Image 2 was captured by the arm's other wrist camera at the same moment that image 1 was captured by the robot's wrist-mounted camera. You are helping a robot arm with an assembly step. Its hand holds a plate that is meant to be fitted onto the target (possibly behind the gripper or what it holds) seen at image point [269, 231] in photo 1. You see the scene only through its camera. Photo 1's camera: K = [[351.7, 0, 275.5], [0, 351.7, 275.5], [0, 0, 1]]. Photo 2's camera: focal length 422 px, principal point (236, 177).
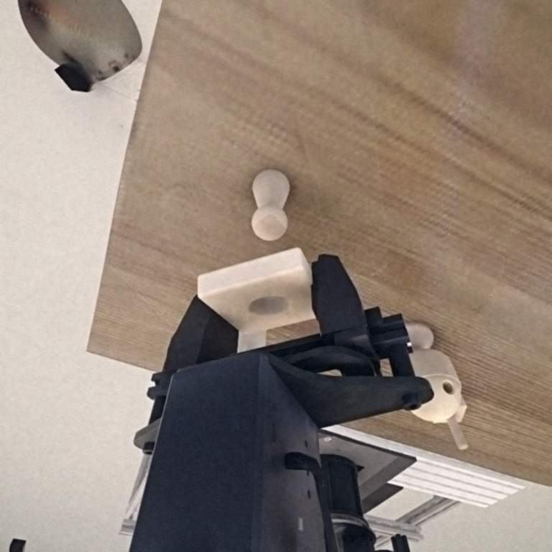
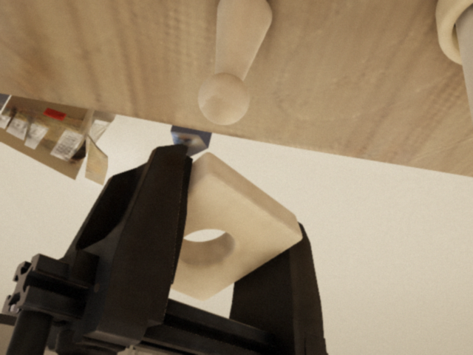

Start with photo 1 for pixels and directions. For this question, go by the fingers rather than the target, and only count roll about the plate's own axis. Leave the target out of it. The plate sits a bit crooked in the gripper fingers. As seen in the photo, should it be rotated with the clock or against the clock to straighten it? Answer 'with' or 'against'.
against
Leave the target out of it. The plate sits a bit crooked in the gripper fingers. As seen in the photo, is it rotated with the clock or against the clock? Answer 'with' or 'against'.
with
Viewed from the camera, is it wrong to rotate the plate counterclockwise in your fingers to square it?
No
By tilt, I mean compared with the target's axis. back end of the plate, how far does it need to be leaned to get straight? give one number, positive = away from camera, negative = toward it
-22°
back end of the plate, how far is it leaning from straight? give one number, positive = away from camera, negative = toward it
+22°
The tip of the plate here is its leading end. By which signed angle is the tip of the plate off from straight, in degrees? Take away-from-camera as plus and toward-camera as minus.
-22°
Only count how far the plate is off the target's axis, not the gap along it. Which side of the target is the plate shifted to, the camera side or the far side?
The far side, 3.4 mm.
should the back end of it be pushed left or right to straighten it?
left
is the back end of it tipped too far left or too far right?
right
